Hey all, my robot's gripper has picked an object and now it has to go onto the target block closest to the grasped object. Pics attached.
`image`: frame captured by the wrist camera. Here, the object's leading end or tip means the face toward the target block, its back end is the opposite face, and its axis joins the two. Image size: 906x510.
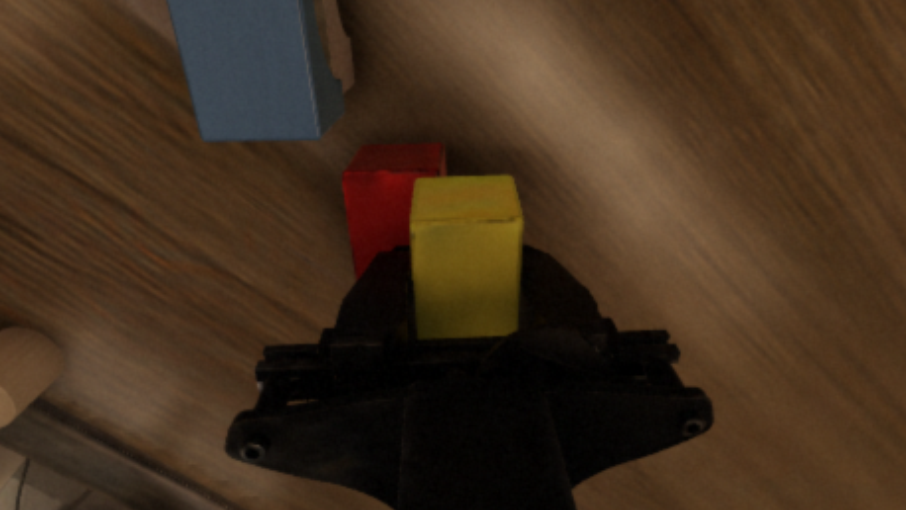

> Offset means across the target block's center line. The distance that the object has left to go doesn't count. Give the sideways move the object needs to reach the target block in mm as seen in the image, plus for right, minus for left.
-21.3 mm

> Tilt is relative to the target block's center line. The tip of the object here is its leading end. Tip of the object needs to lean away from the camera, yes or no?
Yes

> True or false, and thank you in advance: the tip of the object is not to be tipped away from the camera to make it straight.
False

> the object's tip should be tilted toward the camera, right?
no

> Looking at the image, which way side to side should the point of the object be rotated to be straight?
Right

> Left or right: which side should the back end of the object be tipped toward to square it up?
Left

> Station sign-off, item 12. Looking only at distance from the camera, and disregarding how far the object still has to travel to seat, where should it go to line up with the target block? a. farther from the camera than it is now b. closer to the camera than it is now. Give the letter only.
a
